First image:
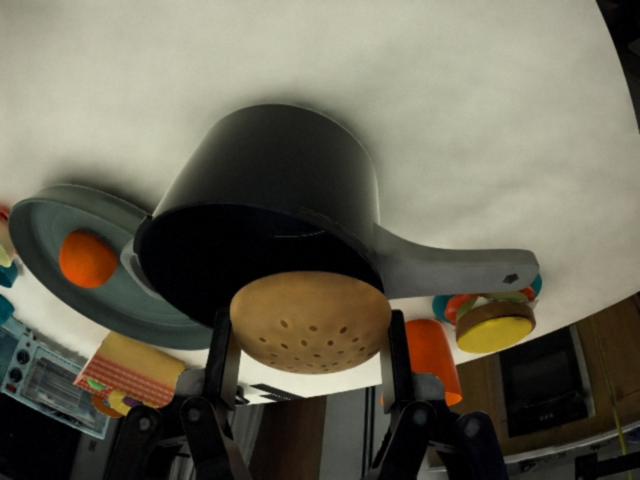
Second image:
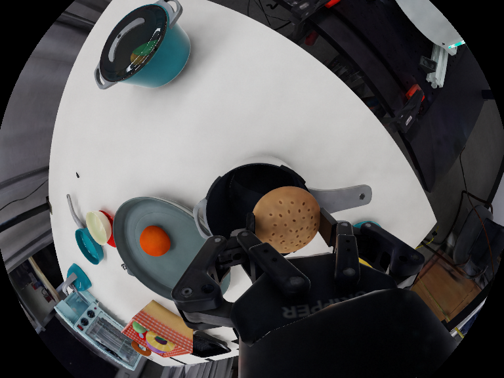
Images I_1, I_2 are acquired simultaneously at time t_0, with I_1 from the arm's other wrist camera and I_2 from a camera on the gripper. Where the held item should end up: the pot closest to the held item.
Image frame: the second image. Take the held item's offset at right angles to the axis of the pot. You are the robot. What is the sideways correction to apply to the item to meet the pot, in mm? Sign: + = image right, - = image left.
-26.1 mm
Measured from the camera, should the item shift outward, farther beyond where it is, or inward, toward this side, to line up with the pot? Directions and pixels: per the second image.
Outward
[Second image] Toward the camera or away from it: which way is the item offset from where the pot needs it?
Toward
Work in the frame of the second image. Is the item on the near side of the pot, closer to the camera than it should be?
Yes
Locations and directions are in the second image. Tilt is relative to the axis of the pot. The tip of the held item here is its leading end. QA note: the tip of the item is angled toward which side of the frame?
Left
